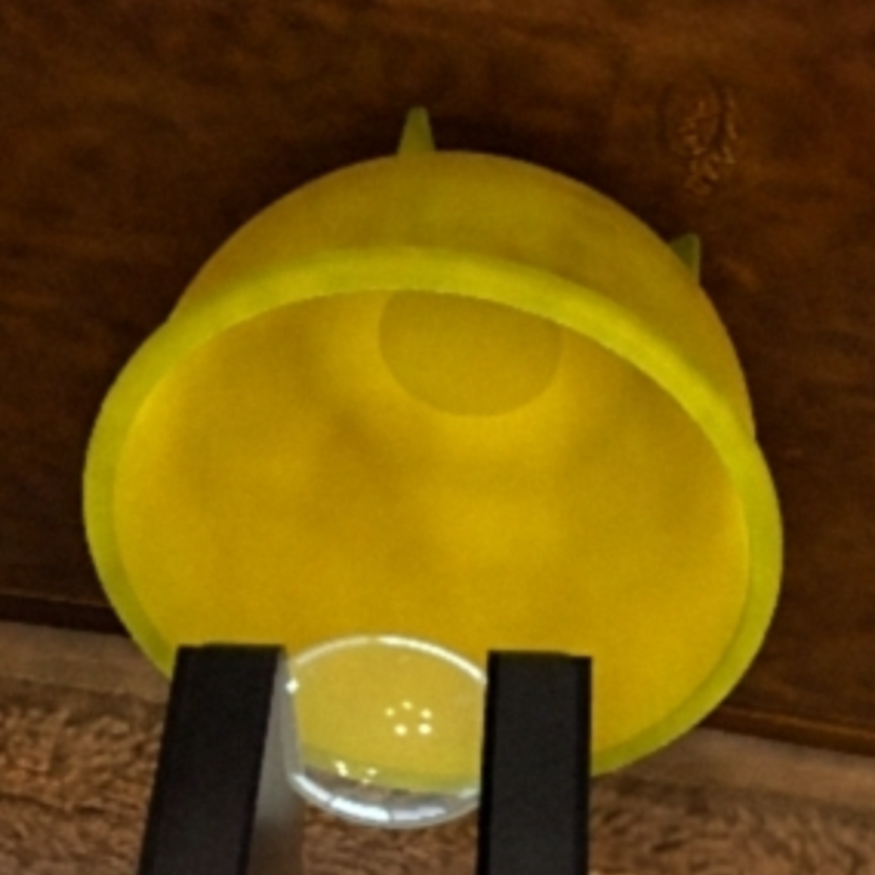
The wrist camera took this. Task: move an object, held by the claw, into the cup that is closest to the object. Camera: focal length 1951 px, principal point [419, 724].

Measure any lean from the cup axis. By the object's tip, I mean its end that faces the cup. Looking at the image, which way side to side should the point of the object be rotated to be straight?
Right
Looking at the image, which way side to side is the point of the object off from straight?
Left
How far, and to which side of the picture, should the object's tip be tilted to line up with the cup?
4° to the right
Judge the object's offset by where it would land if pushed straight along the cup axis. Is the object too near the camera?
Yes
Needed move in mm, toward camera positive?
-4.9 mm
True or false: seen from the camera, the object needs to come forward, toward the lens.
False
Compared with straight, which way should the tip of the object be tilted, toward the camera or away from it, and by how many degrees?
Away from the camera, 3°
